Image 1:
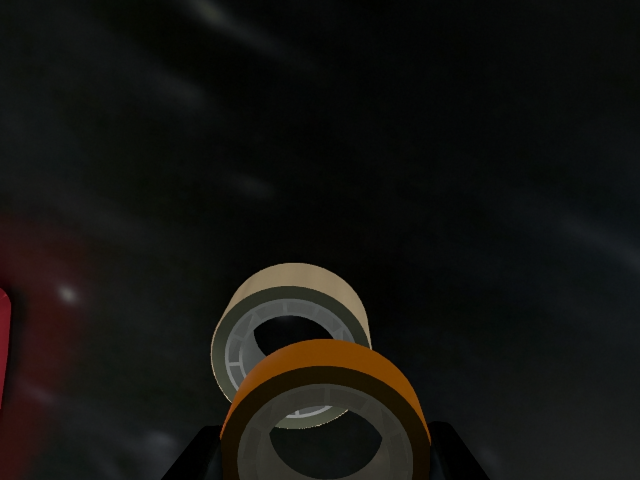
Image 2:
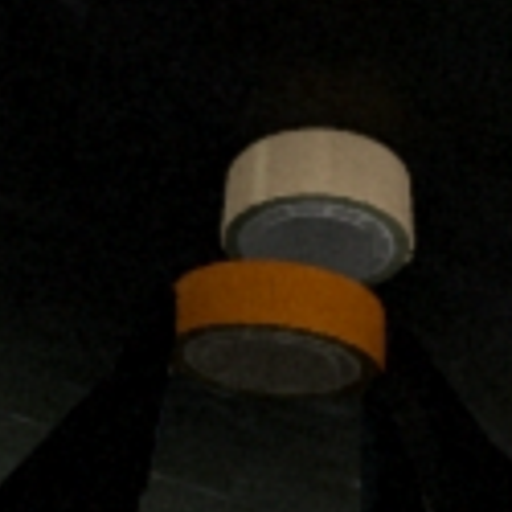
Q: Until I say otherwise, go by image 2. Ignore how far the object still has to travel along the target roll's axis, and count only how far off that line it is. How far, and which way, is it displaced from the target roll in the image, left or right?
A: 8 mm left
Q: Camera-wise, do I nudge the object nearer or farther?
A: farther
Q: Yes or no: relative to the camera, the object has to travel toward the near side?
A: No
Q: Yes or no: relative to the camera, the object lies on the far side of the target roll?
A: No
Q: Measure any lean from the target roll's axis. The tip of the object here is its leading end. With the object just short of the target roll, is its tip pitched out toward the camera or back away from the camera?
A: Out toward the camera
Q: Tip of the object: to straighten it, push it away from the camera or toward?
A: Away
